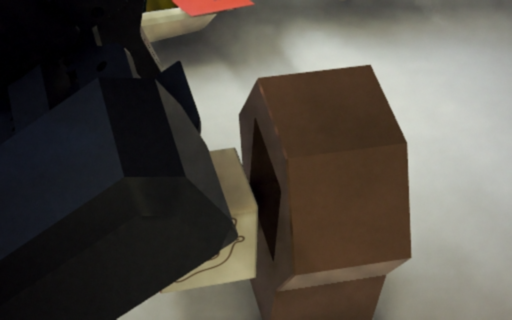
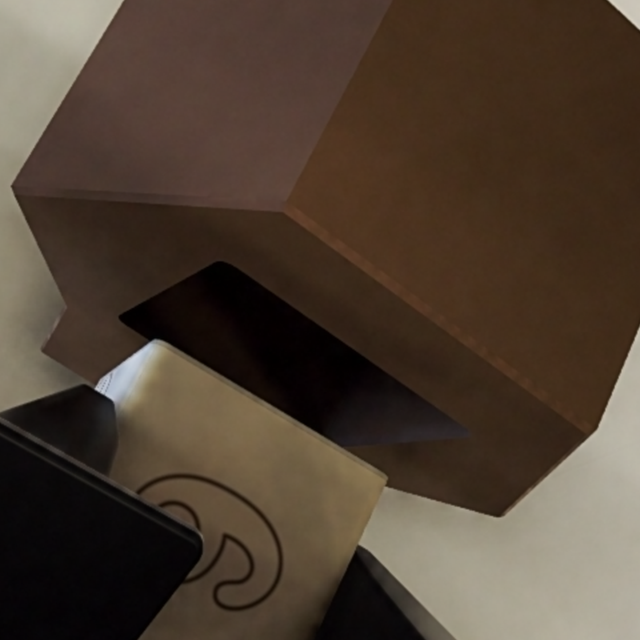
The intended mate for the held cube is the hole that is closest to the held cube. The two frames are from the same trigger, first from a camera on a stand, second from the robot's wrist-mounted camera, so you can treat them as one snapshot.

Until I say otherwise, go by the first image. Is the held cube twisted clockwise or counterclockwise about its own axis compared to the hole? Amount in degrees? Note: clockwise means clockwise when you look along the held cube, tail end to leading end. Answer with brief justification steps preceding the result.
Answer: Across its leading end, its midline runs from (244, 247) to (246, 175)
Matched to the hole, that would run from (243, 244) to (247, 178)
So it's rolled about 6° counterclockwise
Final answer: counterclockwise, 6°
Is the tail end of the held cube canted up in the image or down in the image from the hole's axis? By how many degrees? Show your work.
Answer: Leading end at (245, 212)
10 mm back along its center line: (214, 217)
If it were straight, that would be at (214, 216)
The difference has a component of 0.4 px down in the image
At about 3.24 px/mm, that's 0.4 / 3.24 = 0.1 mm
Its tail end leans asin(0.1 / 10) = 1° that way, so its leading end points up in the image
Final answer: down, 1°
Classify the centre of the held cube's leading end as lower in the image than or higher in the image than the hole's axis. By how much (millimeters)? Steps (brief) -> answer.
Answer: Leading end at (245, 212), hole at (264, 189)
Gap along the axis ≈ 5.7 mm
Pushed straight in, it lands at (263, 209)
Its miss has a component of 19.8 px down in the image
Scale that way ≈ 3.23 px/mm
Offset = 19.8 / 3.23 = 6.1 mm
Final answer: lower, 6.1 mm
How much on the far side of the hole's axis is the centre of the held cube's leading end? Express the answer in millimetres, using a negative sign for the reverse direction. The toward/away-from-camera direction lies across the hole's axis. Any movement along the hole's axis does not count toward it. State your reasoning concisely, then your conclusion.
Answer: The first image: leading end at (245, 212), hole at (264, 189)
The second image: leading end at (231, 423), hole at (278, 371)
Let g be the gap along the axis, d the offset away from the first image's camera, and s the offset downward in the first image
s ≈ 6.1 mm
In the first image it looks 6.7 mm out along the axis: 0.98 g + 0.21 d = 6.7
In the second image it looks -2.2 mm across the axis (right is positive): -0.89 d + 0.45 s = -2.2
Solving: g = 5.6 mm, d = 5.6 mm
Final answer: 5.6
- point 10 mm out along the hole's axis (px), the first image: (232, 193)
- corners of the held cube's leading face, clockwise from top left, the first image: (234, 145), (258, 206), (256, 279), (233, 216)
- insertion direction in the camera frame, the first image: [0.97, -0.13, 0.21]
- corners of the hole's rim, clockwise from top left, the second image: (114, 318), (222, 257), (478, 436), (317, 449)
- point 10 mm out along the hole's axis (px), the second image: (239, 448)
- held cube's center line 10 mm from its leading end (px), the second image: (194, 497)
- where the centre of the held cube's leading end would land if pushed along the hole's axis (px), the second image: (252, 382)
